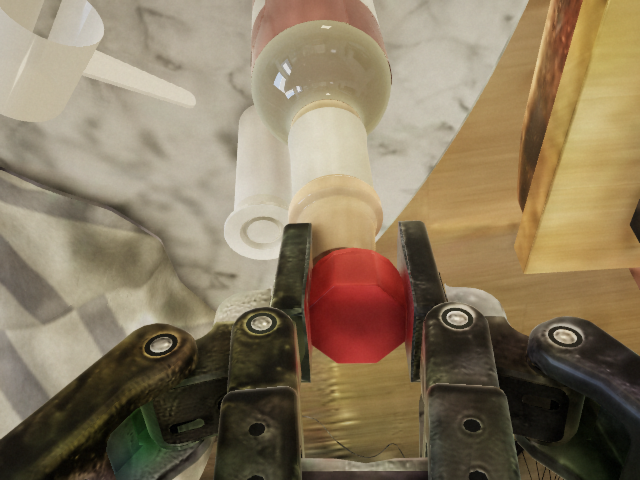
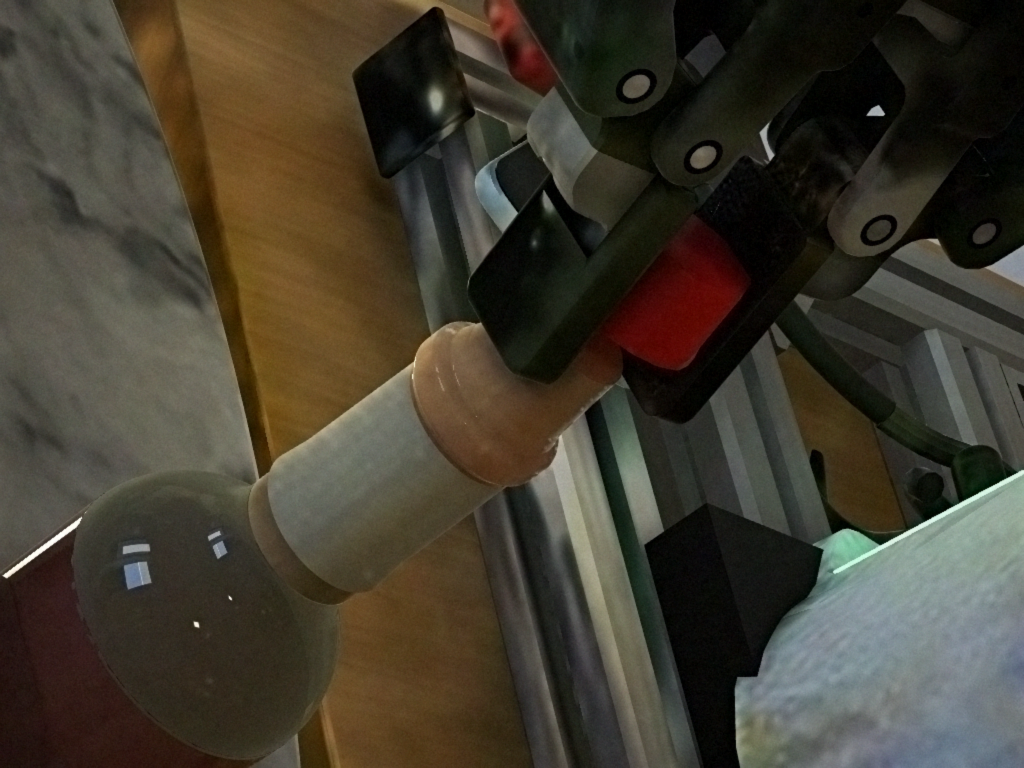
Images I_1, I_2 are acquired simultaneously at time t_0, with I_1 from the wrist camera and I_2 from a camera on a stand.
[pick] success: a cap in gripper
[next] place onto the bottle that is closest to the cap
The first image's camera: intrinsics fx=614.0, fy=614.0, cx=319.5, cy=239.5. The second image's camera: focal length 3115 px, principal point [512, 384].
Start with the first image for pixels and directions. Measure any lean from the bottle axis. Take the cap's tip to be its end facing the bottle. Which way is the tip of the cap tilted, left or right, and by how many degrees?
Right, 3 degrees
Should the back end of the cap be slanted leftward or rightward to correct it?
It should be slanted rightward.
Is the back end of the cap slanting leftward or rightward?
It slants leftward.
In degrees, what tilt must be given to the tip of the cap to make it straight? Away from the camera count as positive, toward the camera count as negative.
-15°
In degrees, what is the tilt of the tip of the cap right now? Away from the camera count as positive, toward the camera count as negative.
+15°
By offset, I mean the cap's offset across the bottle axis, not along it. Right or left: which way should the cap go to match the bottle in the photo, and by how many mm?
Left, 2.6 mm
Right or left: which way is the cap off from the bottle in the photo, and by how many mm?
Right, 2.6 mm
